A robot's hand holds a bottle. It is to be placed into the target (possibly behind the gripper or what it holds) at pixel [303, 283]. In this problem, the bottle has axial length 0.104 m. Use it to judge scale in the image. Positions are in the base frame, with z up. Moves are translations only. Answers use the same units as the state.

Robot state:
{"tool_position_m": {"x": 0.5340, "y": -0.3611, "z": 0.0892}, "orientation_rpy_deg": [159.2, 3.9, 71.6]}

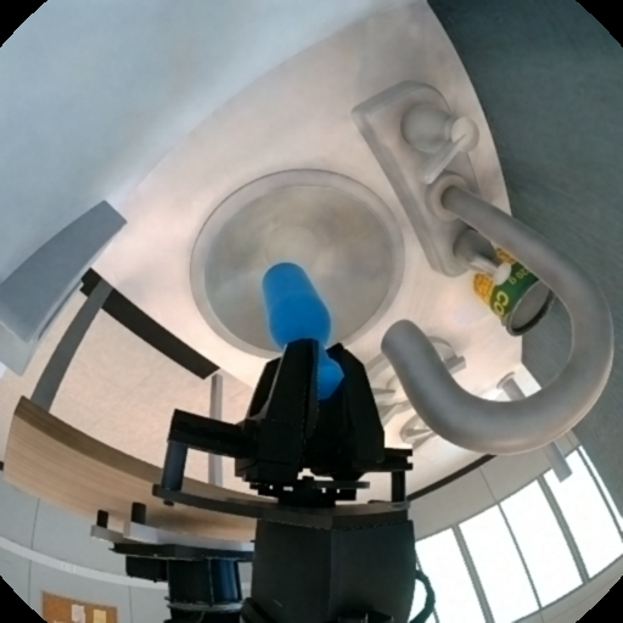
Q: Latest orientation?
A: [159.2, 3.9, 71.6]

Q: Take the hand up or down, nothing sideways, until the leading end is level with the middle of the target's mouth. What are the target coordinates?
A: {"x": 0.5340, "y": -0.3611, "z": 0.0854}
